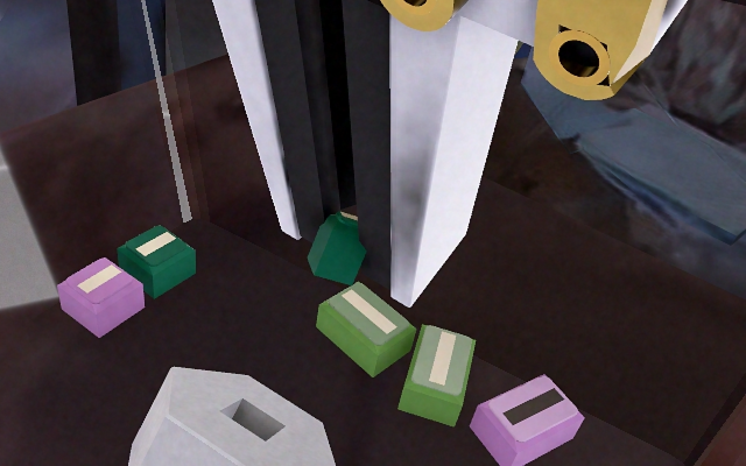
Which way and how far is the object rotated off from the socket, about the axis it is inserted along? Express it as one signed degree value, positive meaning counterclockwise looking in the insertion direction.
+35°
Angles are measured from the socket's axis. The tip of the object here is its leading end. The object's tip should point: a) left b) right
a
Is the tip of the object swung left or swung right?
It's swung right.
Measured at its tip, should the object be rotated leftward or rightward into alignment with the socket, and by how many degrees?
Leftward, 5°
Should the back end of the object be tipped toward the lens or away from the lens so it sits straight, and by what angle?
Away from the lens, 9°
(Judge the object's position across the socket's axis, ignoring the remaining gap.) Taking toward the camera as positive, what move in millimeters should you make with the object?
-1.7 mm
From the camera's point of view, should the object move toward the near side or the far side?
Toward the far side.
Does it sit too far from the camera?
No.
